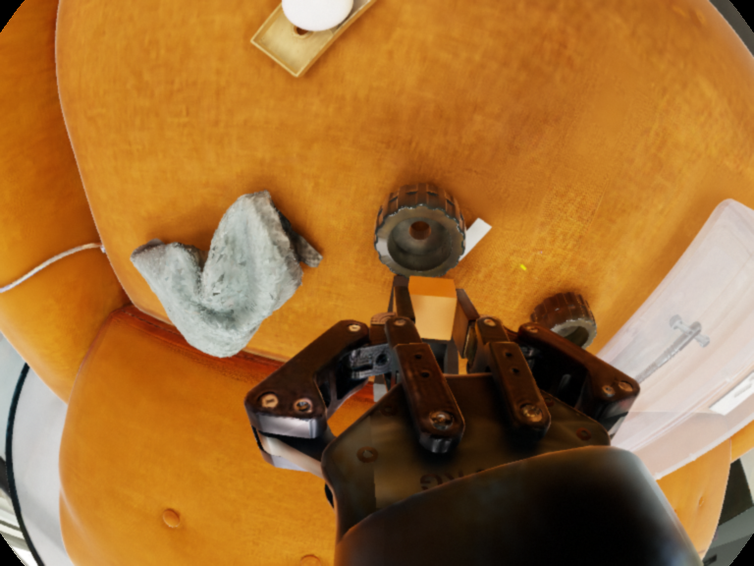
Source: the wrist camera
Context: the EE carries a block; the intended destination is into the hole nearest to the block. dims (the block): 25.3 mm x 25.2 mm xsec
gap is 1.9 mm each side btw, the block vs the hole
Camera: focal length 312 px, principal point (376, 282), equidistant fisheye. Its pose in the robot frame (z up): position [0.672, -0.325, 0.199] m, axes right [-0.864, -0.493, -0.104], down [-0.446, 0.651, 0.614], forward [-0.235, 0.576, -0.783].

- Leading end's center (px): (427, 326)
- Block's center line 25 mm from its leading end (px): (432, 286)
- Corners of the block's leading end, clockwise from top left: (406, 314), (448, 317), (450, 340), (403, 336)
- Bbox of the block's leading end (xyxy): [403, 314, 450, 340]
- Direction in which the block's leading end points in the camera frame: [-0.03, 0.92, 0.39]
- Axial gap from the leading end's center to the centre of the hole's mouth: 23.1 mm
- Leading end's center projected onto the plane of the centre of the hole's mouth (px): (423, 352)
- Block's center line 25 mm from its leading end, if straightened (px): (432, 293)

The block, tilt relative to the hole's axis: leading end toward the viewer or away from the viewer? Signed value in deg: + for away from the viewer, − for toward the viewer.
-15

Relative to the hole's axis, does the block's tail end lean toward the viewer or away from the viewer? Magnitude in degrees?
Away, 15°

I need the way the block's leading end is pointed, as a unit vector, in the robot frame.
[-0.48, 0.84, 0.26]

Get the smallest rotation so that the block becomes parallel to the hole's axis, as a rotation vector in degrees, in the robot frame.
[-13, -8, 1]

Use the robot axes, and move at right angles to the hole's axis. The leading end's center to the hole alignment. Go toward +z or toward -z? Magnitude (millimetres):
+z, 6.0 mm

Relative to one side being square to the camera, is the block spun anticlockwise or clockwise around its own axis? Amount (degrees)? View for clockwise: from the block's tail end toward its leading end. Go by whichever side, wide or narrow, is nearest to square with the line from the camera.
Anticlockwise, 3°

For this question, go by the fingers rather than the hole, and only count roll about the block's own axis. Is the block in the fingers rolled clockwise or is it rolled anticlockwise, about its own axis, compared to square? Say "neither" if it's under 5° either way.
Clockwise

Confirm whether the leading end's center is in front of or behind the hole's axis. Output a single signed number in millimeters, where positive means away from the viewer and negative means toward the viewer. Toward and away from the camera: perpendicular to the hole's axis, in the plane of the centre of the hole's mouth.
5.9

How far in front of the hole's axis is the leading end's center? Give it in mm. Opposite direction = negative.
-5.9
